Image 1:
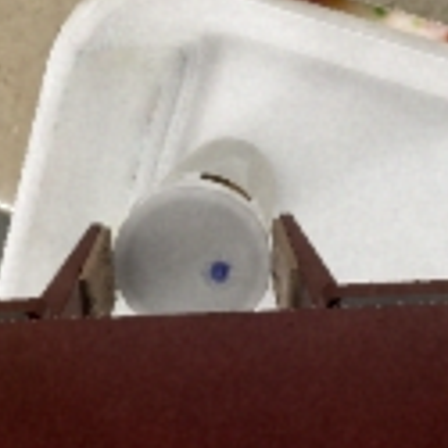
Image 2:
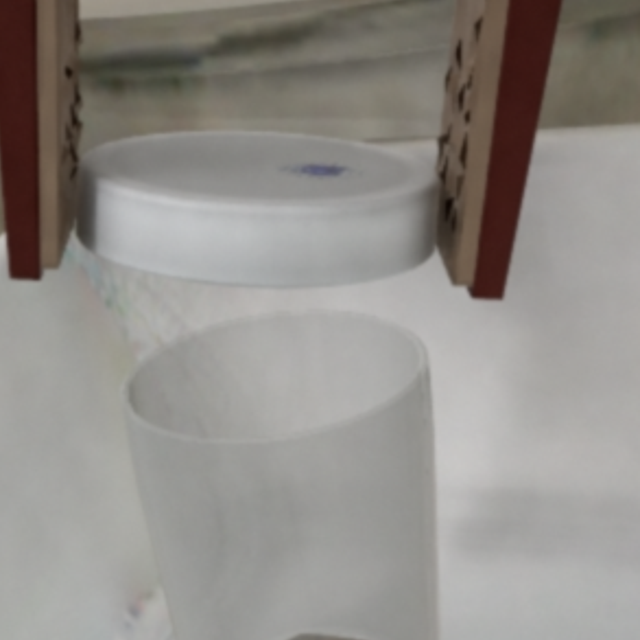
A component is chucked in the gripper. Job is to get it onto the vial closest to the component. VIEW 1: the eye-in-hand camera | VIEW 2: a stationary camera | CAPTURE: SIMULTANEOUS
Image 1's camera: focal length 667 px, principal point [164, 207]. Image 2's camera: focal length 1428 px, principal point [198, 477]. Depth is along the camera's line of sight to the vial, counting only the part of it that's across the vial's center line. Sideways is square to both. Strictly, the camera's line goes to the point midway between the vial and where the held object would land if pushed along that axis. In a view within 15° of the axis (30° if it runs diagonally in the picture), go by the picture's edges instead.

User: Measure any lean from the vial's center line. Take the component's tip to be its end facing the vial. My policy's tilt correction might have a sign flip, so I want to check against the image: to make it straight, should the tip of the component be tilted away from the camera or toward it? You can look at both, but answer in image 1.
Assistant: The tip should be tilted toward the camera.
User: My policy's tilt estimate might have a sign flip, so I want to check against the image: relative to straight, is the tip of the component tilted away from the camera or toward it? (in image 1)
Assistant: The tip is tilted away from the camera.
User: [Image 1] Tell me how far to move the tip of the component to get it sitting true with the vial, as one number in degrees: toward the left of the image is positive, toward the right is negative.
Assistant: -7°
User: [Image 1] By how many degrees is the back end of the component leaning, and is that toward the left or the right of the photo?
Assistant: 7°, toward the right.
